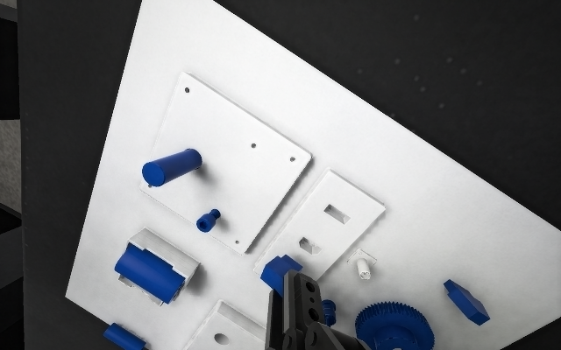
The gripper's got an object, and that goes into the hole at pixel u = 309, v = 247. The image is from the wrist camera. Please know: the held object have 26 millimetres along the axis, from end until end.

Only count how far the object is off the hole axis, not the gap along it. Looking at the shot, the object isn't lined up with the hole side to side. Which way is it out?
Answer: Left

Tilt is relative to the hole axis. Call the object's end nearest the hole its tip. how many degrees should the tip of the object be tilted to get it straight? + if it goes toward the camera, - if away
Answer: +11°

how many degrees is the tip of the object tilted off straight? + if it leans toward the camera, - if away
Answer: -11°

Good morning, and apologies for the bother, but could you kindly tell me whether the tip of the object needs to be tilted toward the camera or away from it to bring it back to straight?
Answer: Toward

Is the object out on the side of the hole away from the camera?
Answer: Yes

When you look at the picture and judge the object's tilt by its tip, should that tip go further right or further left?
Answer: The tip should go further left.

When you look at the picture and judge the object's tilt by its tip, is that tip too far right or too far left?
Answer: The tip is too far right.

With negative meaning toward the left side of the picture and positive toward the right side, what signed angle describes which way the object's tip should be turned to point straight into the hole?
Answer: -21°
